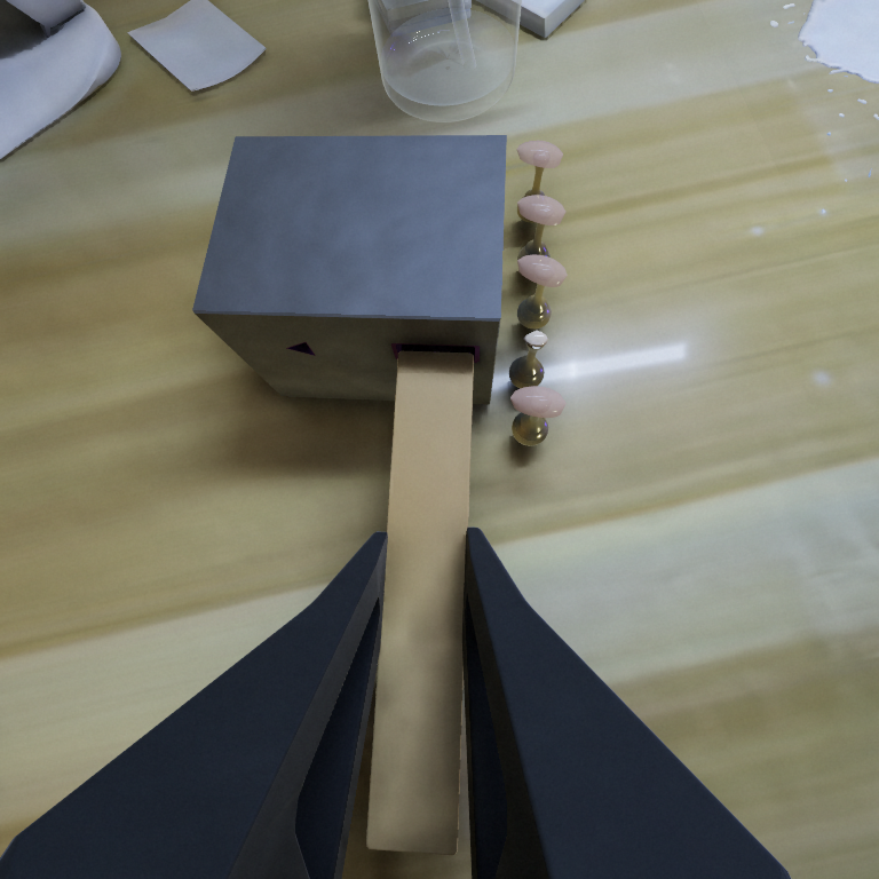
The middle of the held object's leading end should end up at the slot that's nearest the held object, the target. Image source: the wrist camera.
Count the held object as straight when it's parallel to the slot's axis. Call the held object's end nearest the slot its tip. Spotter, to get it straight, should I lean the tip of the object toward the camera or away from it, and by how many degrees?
Away from the camera, 5°
